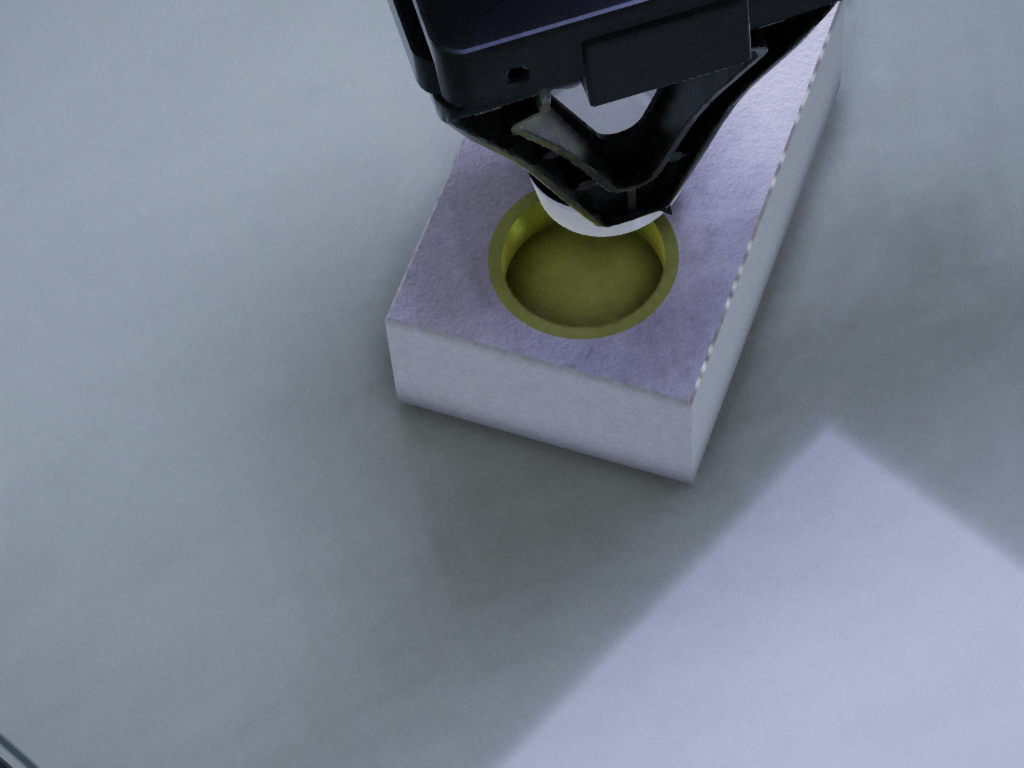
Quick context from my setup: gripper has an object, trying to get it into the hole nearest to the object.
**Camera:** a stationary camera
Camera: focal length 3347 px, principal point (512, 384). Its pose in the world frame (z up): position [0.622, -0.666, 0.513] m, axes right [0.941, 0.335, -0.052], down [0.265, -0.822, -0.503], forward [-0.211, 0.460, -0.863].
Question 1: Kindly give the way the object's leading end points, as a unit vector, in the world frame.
[0.17, 0.08, -0.98]
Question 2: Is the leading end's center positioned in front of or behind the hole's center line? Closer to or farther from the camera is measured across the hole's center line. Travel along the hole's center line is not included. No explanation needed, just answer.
behind
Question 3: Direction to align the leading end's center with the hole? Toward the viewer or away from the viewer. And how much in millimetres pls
toward, 13.9 mm
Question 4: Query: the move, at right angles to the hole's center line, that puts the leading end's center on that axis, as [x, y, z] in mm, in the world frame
[-0.3, -15.1, 0.0]
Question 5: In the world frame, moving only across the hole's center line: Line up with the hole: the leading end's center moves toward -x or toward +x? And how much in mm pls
-x, 0.3 mm
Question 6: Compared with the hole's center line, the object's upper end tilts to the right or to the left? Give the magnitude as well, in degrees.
left, 11°
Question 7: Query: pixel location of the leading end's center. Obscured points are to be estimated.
(612, 170)
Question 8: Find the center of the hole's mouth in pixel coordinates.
(583, 257)
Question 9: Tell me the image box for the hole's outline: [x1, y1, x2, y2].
[501, 189, 665, 327]
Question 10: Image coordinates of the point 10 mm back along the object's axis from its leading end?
(599, 139)
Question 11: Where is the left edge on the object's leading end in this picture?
(536, 182)
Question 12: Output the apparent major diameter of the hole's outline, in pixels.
163 px
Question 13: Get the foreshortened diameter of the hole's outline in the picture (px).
137 px
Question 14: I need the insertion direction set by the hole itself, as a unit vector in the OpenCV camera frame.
[0.05, 0.50, 0.86]
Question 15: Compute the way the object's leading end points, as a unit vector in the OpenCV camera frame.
[0.23, 0.47, 0.85]
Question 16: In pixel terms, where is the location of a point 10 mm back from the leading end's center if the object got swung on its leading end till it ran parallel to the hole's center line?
(610, 137)
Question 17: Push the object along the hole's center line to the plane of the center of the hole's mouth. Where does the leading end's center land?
(613, 188)
